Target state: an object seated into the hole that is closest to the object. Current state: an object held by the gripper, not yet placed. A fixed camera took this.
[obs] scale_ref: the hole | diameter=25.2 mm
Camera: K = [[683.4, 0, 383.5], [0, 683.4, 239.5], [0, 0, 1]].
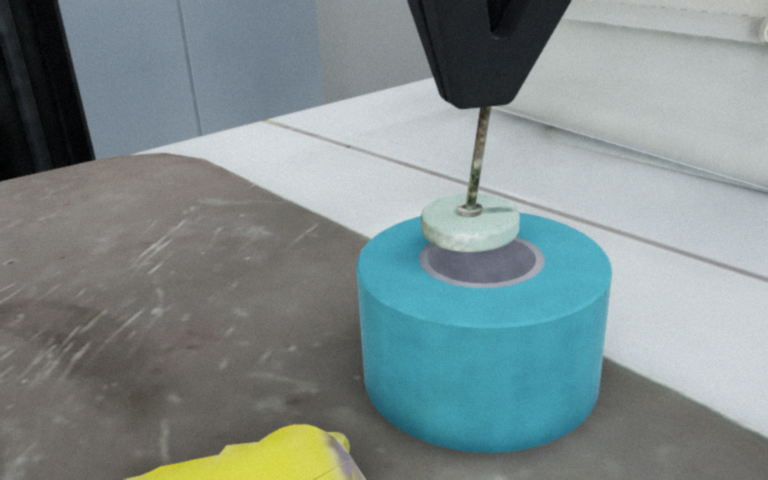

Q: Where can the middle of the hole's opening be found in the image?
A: (481, 257)

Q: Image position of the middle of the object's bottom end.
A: (469, 230)

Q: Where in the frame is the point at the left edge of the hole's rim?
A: (427, 256)

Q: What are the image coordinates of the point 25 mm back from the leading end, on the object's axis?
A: (469, 128)

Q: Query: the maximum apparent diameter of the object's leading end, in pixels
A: 98 px

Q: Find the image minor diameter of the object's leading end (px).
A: 44 px

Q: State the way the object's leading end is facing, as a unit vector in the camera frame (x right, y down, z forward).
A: [0.06, 0.89, 0.46]

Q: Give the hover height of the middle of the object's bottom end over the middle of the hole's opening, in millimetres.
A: 5.4 mm

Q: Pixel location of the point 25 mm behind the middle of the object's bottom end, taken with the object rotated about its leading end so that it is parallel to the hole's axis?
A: (470, 127)

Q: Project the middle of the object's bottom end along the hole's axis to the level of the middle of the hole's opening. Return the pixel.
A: (469, 250)

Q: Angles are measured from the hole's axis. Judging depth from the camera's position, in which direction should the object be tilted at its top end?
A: Away from the camera's position

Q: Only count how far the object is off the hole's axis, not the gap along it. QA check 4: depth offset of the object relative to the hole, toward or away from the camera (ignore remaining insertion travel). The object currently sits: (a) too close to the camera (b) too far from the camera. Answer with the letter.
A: b

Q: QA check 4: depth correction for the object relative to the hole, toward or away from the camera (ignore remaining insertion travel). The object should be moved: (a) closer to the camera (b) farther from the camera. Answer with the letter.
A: a

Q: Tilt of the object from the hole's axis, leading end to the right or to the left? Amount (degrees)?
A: 0°
